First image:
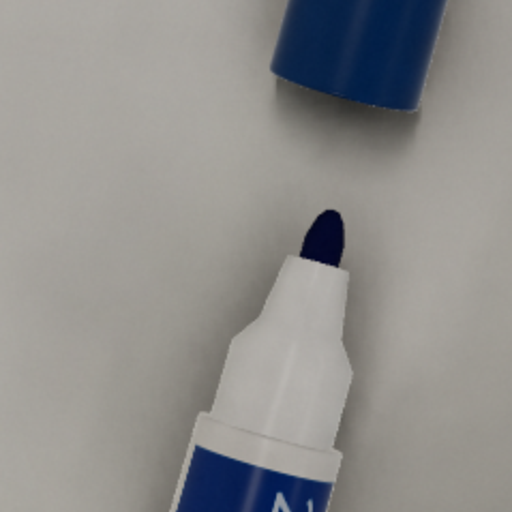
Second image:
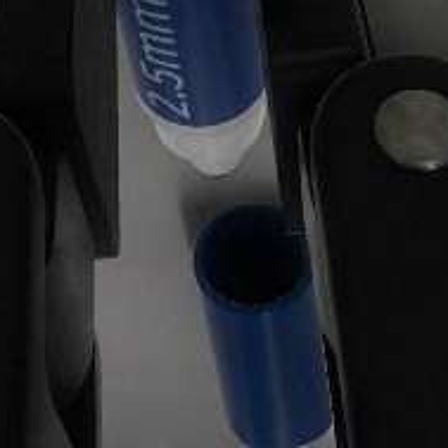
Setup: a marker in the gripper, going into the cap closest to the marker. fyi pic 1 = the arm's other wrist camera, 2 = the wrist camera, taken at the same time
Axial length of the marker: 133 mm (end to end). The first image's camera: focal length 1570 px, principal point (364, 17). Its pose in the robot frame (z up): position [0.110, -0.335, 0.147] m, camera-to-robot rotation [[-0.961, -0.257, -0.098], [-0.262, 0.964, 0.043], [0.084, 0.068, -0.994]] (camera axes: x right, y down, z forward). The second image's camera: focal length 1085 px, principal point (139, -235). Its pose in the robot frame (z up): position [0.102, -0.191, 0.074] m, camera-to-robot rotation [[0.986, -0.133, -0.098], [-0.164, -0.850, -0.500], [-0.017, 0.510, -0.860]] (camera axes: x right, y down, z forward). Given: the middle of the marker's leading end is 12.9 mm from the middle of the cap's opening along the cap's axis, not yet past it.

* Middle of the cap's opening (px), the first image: (342, 90)
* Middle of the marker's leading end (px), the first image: (333, 209)
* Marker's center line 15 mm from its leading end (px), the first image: (294, 347)
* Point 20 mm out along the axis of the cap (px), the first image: (293, 274)
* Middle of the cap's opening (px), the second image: (253, 255)
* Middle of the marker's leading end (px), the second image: (219, 170)
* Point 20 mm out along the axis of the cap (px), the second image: (235, 152)
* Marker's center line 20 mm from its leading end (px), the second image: (205, 92)
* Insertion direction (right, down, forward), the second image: [0.16, 0.85, 0.50]
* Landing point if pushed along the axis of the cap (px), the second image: (231, 234)
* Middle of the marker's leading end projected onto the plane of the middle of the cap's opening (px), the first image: (365, 93)

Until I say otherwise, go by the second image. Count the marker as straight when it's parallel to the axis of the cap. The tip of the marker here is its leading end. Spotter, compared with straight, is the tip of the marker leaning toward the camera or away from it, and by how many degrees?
Away from the camera, 14.1°

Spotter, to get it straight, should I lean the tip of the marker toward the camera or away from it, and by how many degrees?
Toward the camera, 14.1°

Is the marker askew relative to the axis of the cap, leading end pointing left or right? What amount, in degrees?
0.6° left

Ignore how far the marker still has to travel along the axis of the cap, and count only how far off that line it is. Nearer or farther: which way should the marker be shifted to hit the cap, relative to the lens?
Nearer

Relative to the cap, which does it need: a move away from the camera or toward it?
toward

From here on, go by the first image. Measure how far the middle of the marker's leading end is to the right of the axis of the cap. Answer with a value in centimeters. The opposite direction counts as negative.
0.23

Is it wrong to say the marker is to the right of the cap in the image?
No
